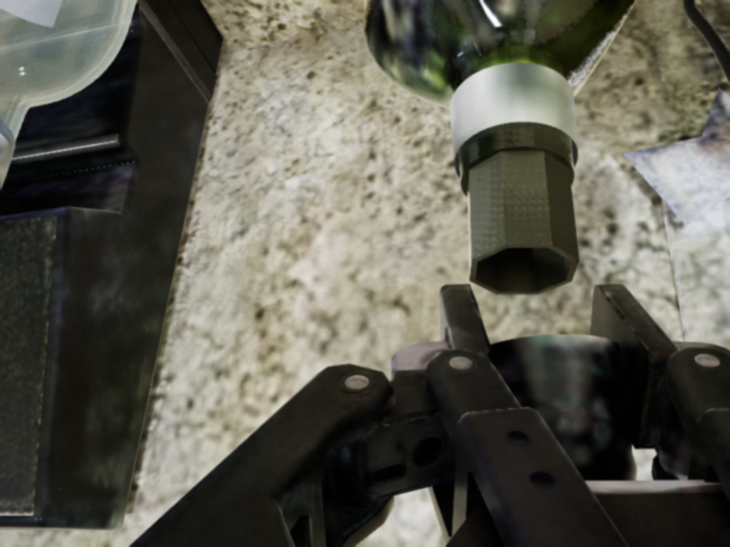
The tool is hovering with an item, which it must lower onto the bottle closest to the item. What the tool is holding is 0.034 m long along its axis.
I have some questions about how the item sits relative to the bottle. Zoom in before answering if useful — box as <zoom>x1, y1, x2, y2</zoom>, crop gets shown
<zoom>410, 200, 730, 520</zoom>
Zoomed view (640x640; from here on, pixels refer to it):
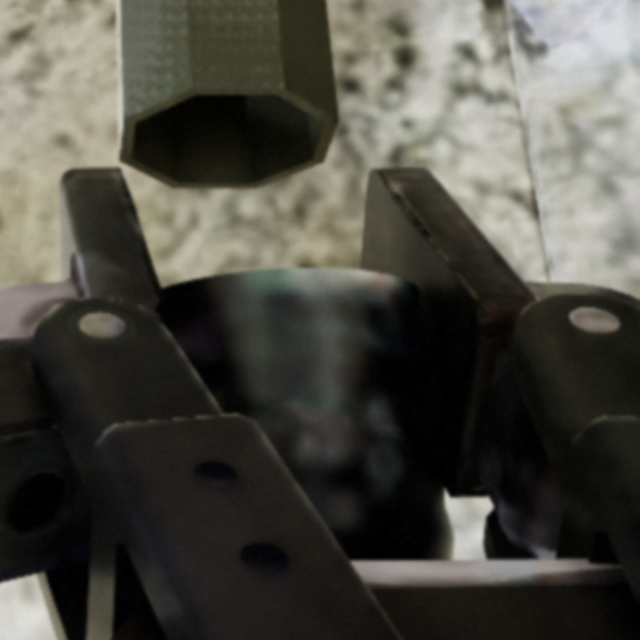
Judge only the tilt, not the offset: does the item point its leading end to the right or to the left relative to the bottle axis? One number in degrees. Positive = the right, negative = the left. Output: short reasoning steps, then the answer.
Leading end at (271, 305)
10 mm back along its center line: (280, 396)
If it were straight, that would be at (277, 393)
The difference has a component of 2.5 px to the right
At about 9.71 px/mm, that's 2.5 / 9.71 = 0.3 mm
Its rear end leans asin(0.3 / 10) = 2° that way, so its leading end points to the left
Answer: -2
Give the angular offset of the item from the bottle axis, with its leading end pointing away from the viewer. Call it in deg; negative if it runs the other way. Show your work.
If it were straight, the item would be seen about 68° from end-on
It's seen about 77° from end-on
Its rear end leans 77 - 68 = 9° away from the viewer, so its leading end points toward the viewer
Answer: -9
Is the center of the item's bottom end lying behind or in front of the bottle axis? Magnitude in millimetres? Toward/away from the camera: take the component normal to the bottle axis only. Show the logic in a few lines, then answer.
Leading end at (271, 305), bottle at (225, 141)
Gap along the axis ≈ 19.9 mm
Pushed straight on, it lands at (258, 145)
Its miss has a component of 6.2 px away from the viewer
Scale that way ≈ 4.13 px/mm
Offset = 6.2 / 4.13 = 1.5 mm
Answer: behind, 1.5 mm
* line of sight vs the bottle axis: 61 degrees
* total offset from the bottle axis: 4.0 mm
